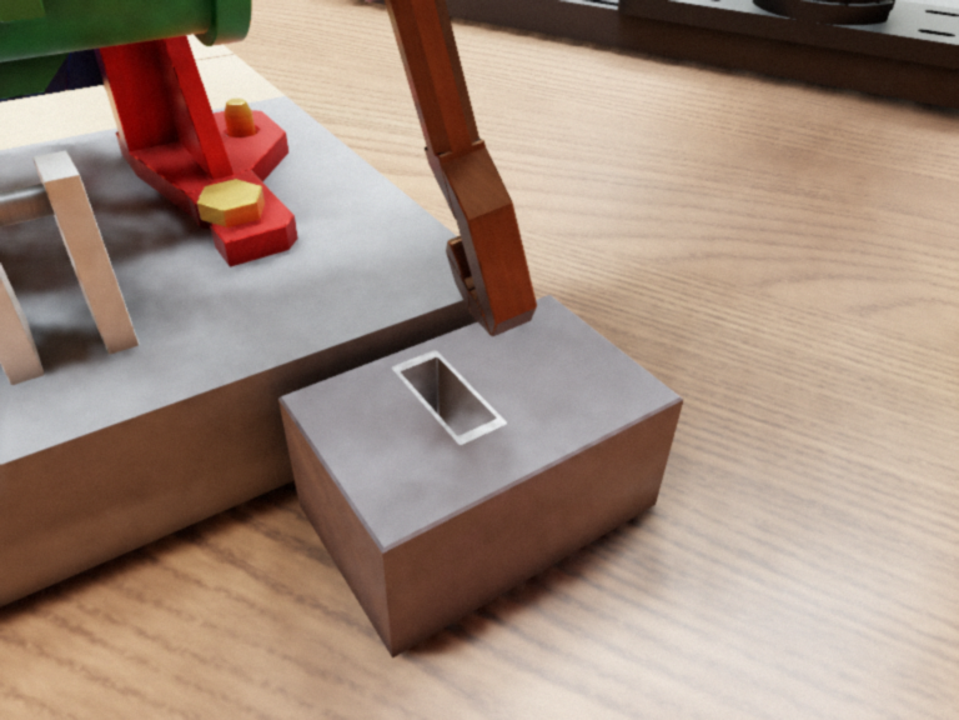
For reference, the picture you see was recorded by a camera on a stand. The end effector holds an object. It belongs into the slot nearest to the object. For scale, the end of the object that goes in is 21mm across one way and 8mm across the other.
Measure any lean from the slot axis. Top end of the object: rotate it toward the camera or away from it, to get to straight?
Toward
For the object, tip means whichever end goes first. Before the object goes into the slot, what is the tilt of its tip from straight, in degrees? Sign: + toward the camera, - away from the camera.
+7°
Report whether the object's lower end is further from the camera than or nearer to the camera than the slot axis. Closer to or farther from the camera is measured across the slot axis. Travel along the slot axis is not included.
Further
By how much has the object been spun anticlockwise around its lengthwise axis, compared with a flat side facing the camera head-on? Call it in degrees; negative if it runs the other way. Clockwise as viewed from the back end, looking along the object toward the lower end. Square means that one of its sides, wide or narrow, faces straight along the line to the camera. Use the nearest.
16
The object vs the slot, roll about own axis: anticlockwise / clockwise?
Clockwise
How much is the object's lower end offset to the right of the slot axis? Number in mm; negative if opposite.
9.8
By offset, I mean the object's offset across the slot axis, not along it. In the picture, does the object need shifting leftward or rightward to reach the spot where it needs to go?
It needs shifting leftward.
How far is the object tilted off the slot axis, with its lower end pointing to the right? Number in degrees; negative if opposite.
15
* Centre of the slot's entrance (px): [446, 394]
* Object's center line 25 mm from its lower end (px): [465, 189]
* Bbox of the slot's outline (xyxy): [399, 356, 497, 436]
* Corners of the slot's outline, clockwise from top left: [399, 371], [437, 356], [497, 418], [457, 436]
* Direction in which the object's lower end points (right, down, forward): [0.24, 0.82, 0.52]
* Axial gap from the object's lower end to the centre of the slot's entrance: 17.9 mm
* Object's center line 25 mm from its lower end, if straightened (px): [506, 193]
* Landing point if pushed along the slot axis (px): [496, 390]
